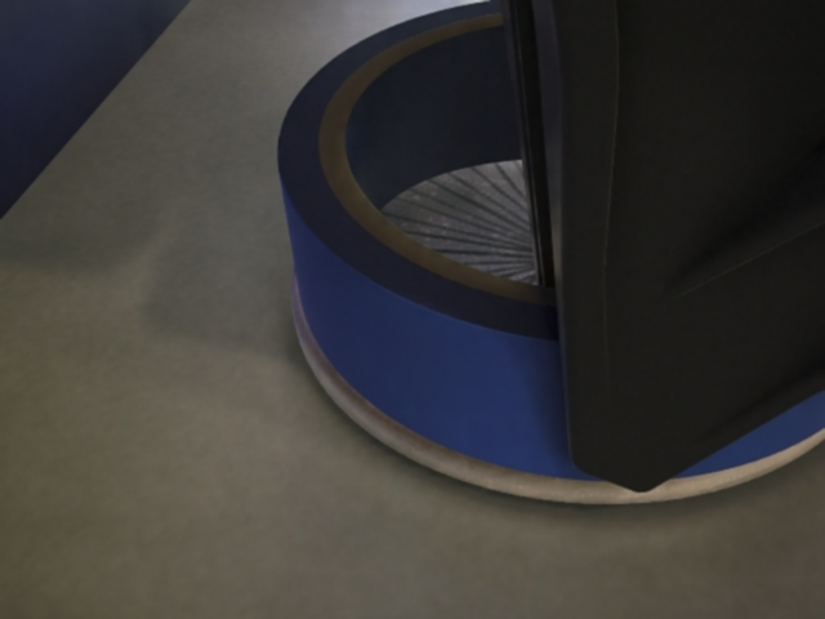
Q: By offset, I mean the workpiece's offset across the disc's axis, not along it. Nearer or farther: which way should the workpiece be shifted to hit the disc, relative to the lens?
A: Farther
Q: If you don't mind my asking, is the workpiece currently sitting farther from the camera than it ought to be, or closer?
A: closer
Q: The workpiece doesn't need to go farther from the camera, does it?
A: Yes, it does.
